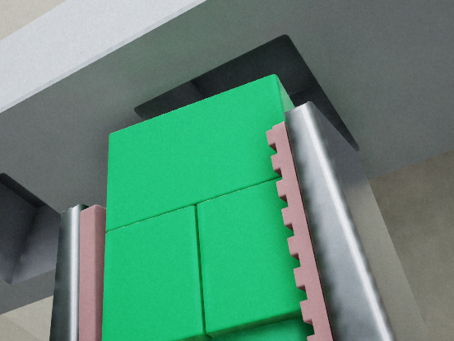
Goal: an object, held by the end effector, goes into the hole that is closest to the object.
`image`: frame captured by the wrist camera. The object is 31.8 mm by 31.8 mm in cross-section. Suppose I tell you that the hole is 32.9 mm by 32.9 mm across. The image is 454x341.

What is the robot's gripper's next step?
Tilt the object's rear end 6.1° left and 9.5° to the near side, pivoting on its leading end. Turn it 7.4° counterclockwise, as seen from its rear end. Move the object 4.8 mm right and 0.7 mm to the near side. Then slide it straight in.
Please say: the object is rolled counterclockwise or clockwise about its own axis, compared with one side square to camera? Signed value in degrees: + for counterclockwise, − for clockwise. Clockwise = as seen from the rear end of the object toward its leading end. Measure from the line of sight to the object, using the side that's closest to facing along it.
20.5
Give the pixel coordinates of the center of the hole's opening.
(251, 130)
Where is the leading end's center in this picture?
(226, 150)
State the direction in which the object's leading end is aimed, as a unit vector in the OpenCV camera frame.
[-0.11, -0.81, 0.58]
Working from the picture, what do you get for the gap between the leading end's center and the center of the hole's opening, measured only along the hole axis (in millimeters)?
4.9
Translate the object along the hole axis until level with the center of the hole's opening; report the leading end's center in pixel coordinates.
(226, 132)
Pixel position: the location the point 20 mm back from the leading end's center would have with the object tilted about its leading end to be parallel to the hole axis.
(224, 237)
